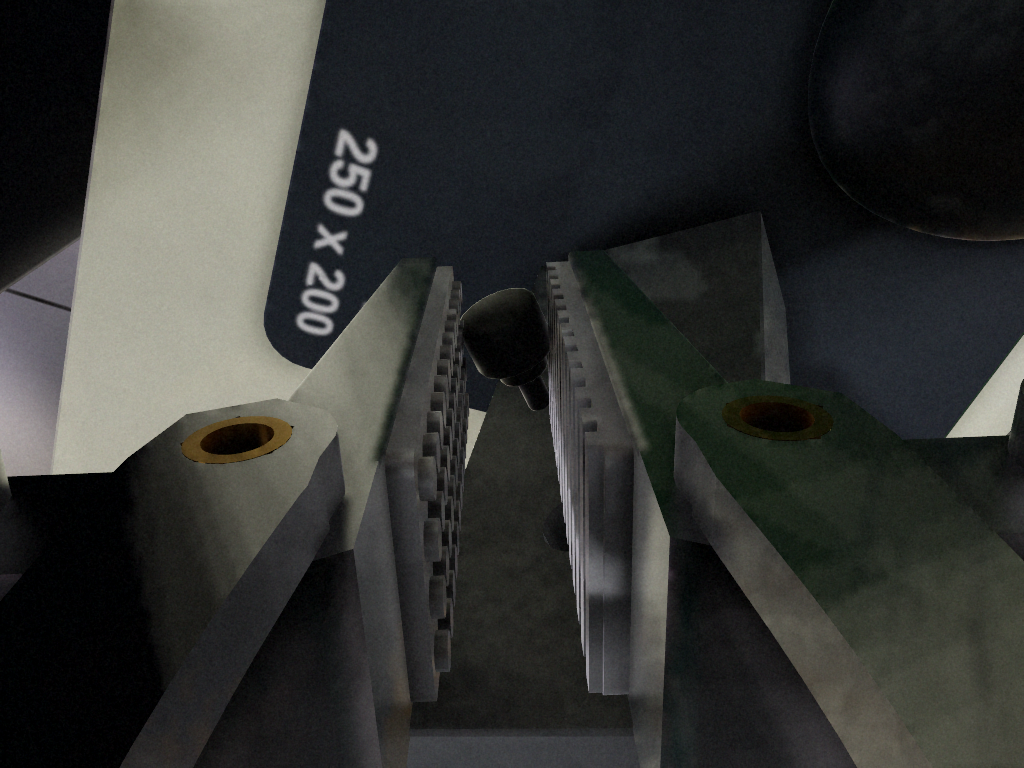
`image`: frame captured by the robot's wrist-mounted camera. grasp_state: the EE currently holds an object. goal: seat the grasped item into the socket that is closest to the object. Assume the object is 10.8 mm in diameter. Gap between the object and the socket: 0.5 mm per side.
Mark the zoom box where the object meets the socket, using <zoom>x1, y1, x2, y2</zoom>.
<zoom>430, 250, 860, 680</zoom>
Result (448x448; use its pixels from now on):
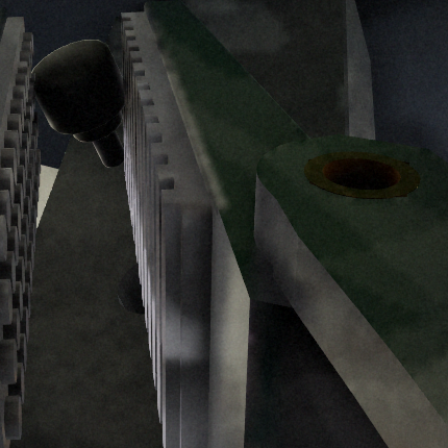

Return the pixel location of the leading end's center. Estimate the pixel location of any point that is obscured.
(115, 160)

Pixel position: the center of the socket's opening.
(153, 283)

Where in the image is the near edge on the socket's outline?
(165, 308)

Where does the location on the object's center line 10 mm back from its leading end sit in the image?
(86, 101)

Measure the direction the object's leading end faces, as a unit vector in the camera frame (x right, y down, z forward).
[0.39, 0.76, 0.53]

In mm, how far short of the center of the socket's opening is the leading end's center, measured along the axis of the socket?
24.9 mm

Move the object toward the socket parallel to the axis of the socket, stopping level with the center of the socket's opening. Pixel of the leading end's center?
(176, 287)

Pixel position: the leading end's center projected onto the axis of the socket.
(91, 159)

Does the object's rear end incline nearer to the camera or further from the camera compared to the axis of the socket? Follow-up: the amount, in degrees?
0°

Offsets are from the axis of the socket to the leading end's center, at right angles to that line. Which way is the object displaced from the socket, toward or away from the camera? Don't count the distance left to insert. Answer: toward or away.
toward
